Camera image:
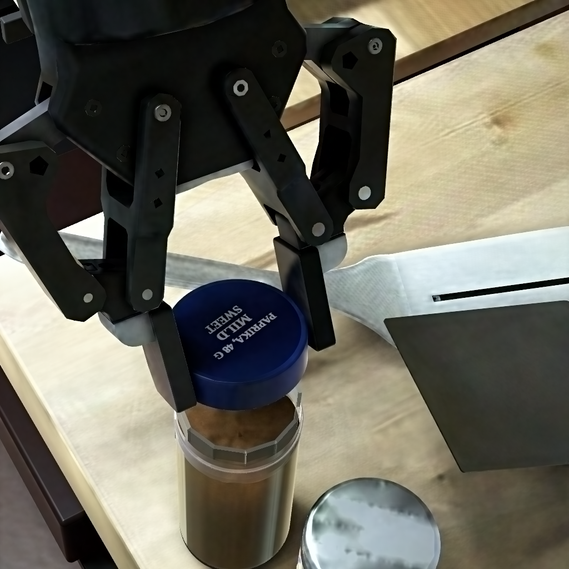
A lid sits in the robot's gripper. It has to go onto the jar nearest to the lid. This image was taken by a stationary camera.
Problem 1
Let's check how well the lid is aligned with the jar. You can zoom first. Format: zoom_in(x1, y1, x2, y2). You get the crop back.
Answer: zoom_in(100, 230, 380, 510)
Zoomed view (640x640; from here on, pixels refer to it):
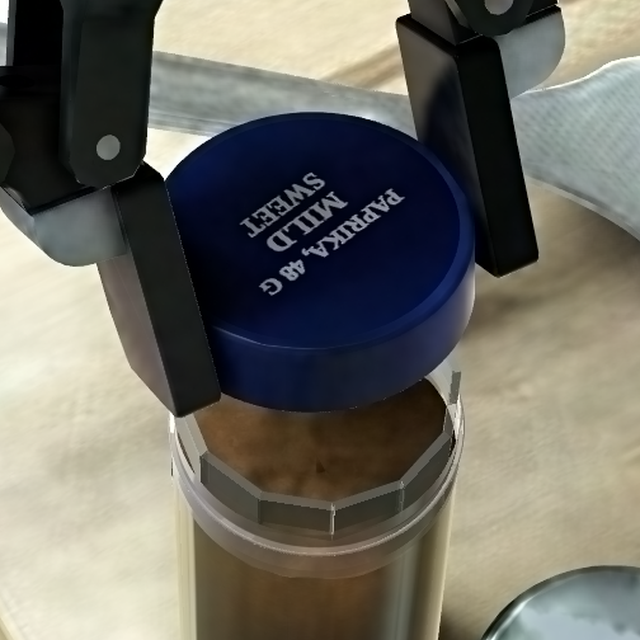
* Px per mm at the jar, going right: 6.8
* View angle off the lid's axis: 41°
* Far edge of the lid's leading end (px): (320, 167)

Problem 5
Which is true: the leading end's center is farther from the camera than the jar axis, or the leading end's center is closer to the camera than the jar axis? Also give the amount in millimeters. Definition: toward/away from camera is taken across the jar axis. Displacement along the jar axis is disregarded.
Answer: Farther, 12.5 mm

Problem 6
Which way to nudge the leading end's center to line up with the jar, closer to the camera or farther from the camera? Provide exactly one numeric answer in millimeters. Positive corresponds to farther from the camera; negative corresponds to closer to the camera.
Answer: -12.5
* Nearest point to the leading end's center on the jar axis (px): (320, 359)
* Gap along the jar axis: 6.9 mm

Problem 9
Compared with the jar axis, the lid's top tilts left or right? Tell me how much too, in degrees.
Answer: Left, 2°

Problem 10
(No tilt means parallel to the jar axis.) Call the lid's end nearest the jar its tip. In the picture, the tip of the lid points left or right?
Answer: right
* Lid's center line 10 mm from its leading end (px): (312, 240)
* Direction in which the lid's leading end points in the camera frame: [-0.02, 0.70, 0.72]
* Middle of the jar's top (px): (319, 382)

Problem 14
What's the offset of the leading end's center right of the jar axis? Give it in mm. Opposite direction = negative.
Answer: -1.8

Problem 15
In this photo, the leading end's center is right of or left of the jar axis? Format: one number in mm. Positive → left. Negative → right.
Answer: 1.8

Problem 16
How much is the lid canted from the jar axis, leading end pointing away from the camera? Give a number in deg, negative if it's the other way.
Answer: -9
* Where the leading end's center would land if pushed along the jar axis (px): (311, 310)
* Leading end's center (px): (312, 285)
